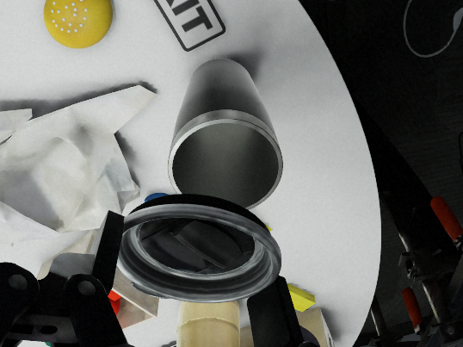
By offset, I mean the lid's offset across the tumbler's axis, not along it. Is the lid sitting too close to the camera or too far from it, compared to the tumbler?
Too close
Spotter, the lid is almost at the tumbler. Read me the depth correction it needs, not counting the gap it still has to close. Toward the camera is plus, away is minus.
-14.4 mm
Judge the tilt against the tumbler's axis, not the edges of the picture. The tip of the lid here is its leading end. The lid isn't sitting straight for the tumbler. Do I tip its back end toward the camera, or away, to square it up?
Toward
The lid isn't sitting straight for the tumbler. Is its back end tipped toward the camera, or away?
Away
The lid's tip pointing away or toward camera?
toward
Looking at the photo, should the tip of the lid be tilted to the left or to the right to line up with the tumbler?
To the left.
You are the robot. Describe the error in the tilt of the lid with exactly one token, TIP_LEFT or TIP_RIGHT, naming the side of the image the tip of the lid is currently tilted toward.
TIP_RIGHT
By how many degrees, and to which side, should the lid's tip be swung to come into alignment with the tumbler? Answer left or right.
5 degrees, left
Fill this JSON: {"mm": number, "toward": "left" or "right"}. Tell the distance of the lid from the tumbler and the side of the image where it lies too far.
{"mm": 14.5, "toward": "left"}
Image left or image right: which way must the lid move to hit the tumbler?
Image right
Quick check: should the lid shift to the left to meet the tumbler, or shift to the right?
It should shift to the right.
